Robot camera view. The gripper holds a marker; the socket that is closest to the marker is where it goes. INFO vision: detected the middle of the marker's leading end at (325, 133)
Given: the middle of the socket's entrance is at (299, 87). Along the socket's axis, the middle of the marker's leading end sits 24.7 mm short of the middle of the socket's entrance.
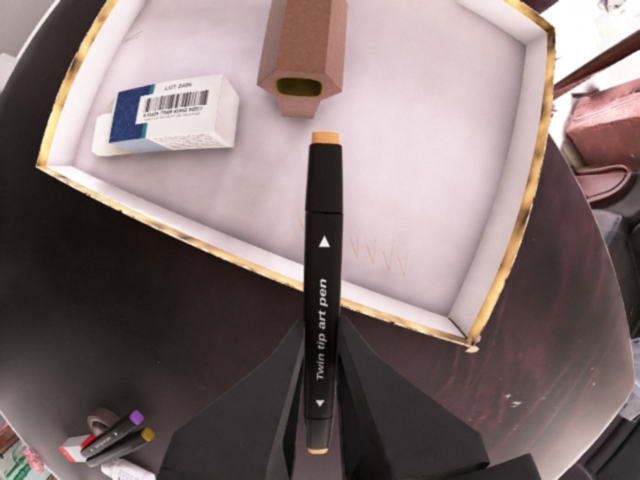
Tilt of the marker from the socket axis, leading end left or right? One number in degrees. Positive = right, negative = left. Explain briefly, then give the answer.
Leading end at (325, 133)
50 mm back along its center line: (322, 264)
If it were straight, that would be at (314, 264)
The difference has a component of 7.5 px right
At about 2.62 px/mm, that's 7.5 / 2.62 = 2.9 mm
Its tail end leans asin(2.9 / 50) = 3° that way, so its leading end points left
So: -3
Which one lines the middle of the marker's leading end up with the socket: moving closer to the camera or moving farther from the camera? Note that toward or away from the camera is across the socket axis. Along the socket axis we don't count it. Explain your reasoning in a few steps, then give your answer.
Leading end at (325, 133), socket at (299, 87)
Gap along the axis ≈ 24.7 mm
Pushed straight in, it lands at (330, 76)
Its miss has a component of 14.2 px closer to the camera
Scale that way ≈ 0.97 px/mm
Offset = 14.2 / 0.97 = 14.6 mm
So: Farther
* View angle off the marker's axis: 75°
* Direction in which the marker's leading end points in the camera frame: [0.02, -0.99, -0.13]
